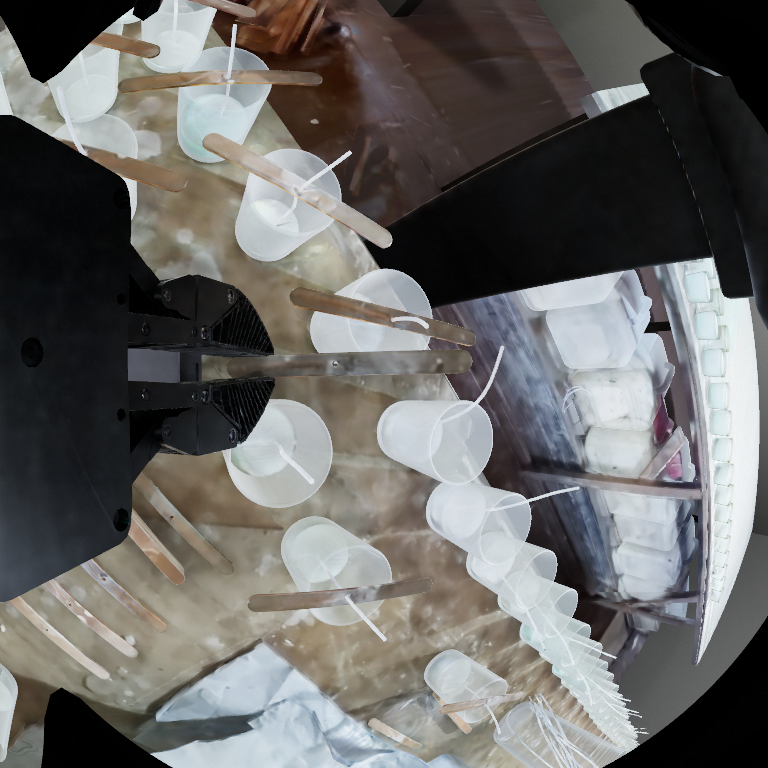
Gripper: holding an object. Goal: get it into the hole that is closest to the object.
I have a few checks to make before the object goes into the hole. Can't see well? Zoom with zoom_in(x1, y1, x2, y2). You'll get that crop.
zoom_in(150, 290, 300, 440)
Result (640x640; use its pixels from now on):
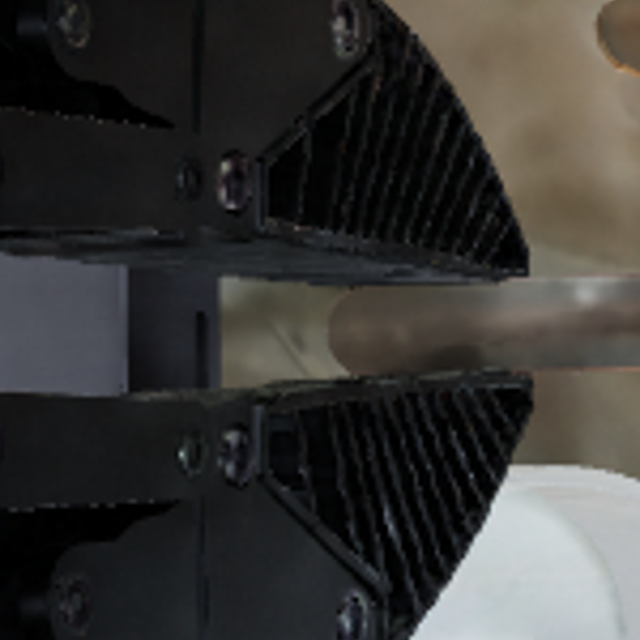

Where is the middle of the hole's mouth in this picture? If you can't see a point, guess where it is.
(201, 363)

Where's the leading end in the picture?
(328, 332)

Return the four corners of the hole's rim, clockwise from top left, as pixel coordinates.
(194, 312), (206, 313), (208, 413), (196, 413)

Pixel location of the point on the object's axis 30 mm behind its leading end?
(561, 324)

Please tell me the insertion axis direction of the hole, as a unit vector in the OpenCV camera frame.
[-1.00, 0.01, 0.01]

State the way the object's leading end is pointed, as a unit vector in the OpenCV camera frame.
[-0.99, 0.02, 0.10]

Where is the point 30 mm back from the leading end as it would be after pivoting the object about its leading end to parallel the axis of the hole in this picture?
(569, 326)

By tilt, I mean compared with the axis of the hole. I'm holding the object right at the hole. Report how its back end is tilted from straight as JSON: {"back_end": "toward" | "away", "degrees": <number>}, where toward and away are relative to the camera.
{"back_end": "toward", "degrees": 6}

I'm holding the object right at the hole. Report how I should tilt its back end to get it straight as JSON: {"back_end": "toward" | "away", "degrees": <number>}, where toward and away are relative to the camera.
{"back_end": "away", "degrees": 6}

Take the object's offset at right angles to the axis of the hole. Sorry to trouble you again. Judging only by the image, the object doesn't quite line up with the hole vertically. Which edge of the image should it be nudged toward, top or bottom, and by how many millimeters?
Bottom, 3 mm

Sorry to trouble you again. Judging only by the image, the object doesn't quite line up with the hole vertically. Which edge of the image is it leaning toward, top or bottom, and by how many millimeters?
Top, 3 mm

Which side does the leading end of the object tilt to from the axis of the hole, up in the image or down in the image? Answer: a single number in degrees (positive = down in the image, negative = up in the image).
1

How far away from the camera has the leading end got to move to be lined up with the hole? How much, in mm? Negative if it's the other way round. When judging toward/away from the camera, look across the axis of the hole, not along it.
-2
